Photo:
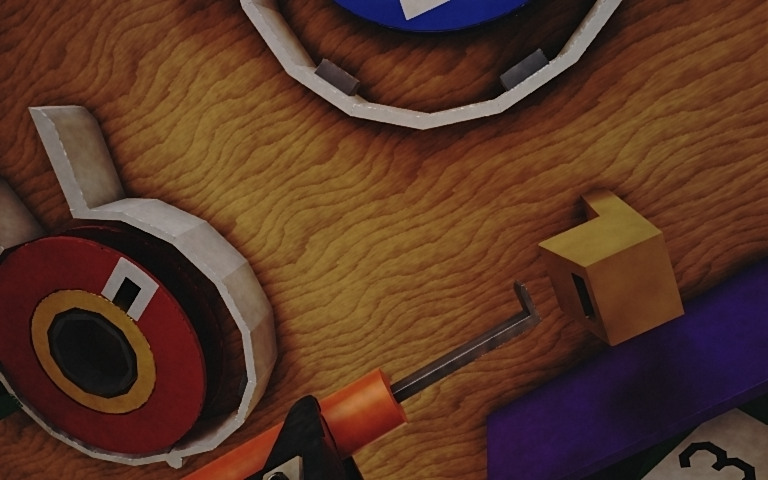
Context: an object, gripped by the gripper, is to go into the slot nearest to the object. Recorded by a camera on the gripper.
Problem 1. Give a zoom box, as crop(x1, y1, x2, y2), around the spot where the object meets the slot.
crop(360, 140, 670, 450)
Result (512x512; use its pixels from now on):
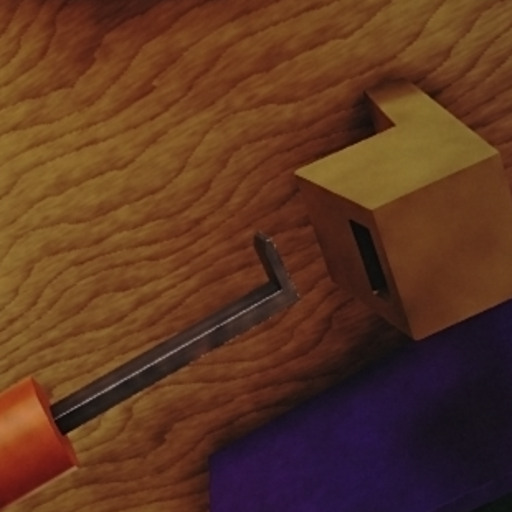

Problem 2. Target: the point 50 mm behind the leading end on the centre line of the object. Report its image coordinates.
(43, 400)

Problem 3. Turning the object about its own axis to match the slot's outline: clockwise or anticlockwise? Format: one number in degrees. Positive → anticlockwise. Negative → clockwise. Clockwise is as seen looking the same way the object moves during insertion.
1

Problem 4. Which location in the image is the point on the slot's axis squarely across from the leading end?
(305, 291)

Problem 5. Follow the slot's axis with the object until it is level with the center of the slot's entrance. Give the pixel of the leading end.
(343, 237)

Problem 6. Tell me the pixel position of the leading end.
(281, 264)

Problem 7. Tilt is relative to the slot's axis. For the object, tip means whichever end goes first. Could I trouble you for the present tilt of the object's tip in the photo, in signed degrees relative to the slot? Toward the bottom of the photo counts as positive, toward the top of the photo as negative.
-5°

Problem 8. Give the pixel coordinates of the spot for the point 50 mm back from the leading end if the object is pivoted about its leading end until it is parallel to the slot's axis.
(32, 376)

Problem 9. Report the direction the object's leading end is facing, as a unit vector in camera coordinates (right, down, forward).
[0.87, -0.48, 0.04]

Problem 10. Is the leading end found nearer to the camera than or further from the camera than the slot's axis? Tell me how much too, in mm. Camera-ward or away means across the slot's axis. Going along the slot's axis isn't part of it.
Further, 6.1 mm

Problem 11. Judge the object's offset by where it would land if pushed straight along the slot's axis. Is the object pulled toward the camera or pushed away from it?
pushed

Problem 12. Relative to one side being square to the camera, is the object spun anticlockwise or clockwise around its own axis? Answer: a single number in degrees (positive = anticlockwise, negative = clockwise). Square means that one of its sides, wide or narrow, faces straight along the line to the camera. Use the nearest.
-30
